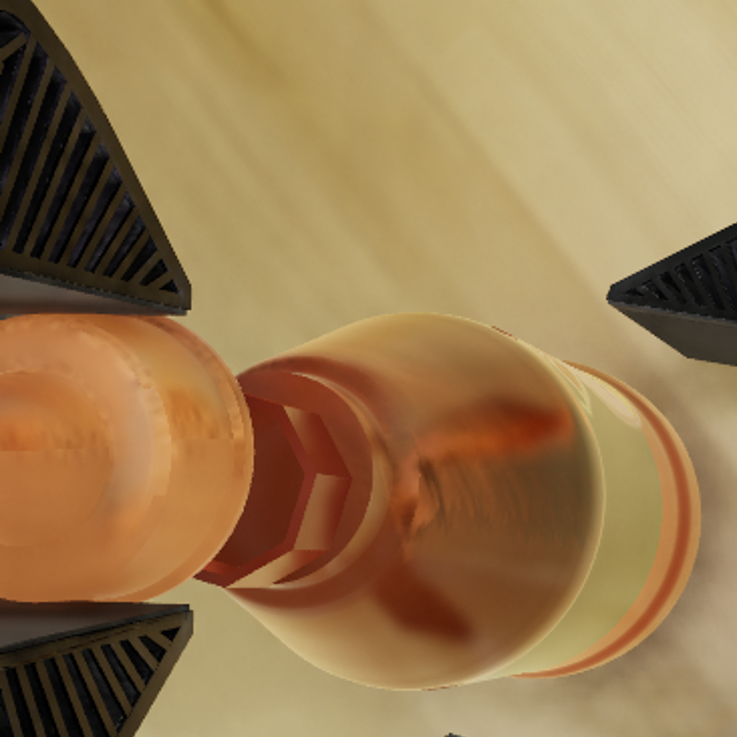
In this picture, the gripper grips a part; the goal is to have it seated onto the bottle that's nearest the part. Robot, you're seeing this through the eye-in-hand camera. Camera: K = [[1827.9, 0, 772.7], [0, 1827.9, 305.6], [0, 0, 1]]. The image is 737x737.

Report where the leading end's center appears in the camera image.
(113,455)

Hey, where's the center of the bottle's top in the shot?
(217,485)

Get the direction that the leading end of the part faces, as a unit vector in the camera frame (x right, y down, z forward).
[0.12, 0.07, 0.99]

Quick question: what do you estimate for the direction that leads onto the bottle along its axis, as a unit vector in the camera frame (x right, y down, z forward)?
[0.09, 0.14, 0.99]

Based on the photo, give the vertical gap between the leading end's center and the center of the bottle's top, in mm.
29 mm

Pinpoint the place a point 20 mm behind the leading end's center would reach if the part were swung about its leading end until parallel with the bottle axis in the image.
(21,442)

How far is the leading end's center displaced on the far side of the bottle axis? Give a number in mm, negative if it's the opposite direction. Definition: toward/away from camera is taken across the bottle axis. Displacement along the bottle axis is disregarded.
0

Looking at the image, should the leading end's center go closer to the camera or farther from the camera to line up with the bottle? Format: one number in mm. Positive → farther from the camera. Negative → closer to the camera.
0

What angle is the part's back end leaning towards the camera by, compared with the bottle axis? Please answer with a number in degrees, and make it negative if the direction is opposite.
-1
